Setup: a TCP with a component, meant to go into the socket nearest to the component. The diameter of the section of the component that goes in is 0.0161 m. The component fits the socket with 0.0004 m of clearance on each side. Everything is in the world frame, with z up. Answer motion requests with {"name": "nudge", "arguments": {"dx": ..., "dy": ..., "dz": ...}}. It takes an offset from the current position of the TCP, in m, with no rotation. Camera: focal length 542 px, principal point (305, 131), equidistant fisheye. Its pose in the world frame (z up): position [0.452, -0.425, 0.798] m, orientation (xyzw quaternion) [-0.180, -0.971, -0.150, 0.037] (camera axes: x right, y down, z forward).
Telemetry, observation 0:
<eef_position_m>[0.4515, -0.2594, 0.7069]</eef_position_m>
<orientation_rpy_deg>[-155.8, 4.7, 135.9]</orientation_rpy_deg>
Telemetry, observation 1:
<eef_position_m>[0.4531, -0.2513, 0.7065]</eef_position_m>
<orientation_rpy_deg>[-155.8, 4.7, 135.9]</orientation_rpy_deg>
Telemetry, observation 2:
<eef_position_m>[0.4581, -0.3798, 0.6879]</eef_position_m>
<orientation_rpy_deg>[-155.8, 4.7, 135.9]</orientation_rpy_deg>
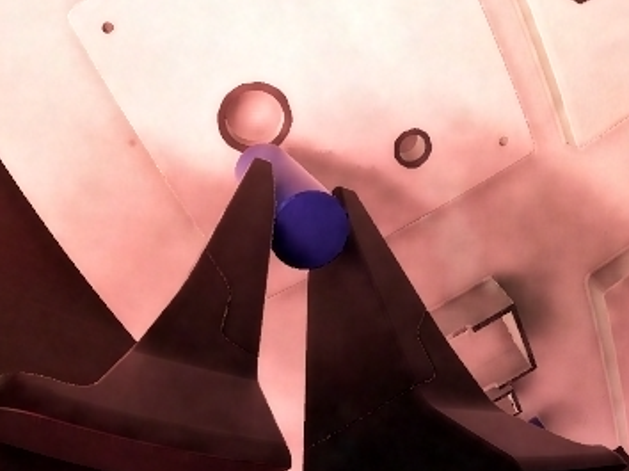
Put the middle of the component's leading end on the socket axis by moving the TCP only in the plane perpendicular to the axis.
{"name": "nudge", "arguments": {"dx": -0.0023, "dy": -0.0112, "dz": 0.0000}}

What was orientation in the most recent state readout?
[-155.8, 4.7, 135.9]
